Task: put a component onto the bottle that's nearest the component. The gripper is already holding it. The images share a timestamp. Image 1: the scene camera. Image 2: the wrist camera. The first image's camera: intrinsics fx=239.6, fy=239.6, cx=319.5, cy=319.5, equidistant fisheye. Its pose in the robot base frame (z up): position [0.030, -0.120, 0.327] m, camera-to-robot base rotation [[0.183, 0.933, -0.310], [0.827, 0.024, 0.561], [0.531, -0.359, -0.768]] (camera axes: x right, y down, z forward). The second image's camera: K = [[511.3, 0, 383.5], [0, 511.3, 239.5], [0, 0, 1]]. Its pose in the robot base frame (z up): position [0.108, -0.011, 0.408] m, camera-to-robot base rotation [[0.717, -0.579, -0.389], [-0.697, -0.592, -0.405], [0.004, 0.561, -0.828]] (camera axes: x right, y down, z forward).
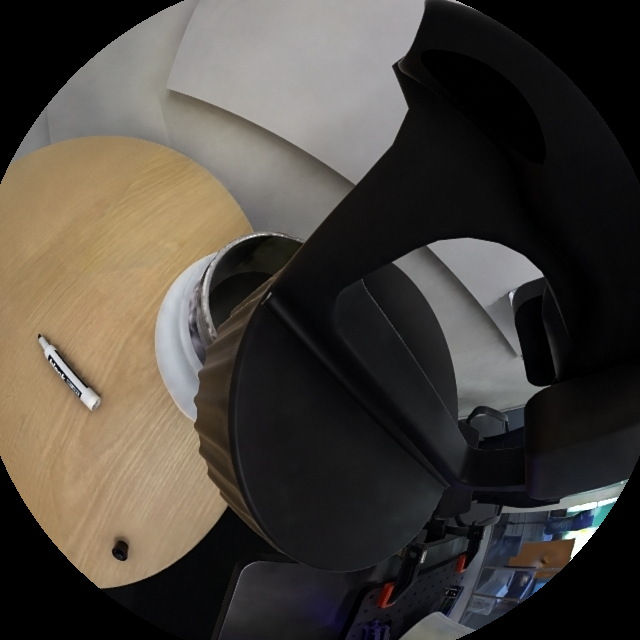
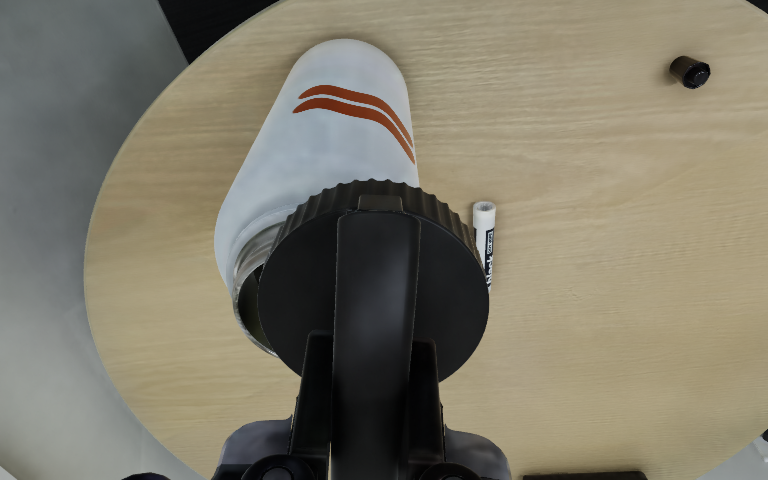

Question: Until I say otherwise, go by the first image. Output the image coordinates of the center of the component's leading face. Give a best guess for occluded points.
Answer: (334, 408)
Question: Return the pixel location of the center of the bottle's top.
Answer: (294, 301)
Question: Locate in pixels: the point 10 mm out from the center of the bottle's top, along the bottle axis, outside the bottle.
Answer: (310, 286)
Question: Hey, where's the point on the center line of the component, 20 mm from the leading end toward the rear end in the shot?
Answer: (403, 405)
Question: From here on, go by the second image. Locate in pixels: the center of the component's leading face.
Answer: (374, 277)
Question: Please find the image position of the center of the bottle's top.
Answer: (311, 312)
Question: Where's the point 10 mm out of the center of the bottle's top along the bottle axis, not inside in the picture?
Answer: (307, 332)
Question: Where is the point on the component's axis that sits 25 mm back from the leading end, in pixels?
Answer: (372, 322)
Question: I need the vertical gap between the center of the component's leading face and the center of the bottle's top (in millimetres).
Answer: 9.4
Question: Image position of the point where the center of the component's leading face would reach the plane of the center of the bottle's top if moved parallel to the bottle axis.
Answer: (375, 260)
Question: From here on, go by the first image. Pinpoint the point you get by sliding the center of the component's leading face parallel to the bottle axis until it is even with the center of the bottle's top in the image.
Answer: (315, 410)
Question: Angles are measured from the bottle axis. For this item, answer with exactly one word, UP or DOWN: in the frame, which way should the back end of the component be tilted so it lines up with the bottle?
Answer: UP
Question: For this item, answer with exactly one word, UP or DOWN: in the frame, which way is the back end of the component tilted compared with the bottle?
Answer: DOWN
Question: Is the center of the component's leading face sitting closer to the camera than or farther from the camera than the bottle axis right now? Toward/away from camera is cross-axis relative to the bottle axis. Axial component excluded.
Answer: closer
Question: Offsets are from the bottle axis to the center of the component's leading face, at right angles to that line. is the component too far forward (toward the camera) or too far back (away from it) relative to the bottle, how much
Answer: too far forward, 11.2 mm
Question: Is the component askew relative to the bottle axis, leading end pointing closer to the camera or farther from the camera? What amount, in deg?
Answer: 4 degrees closer
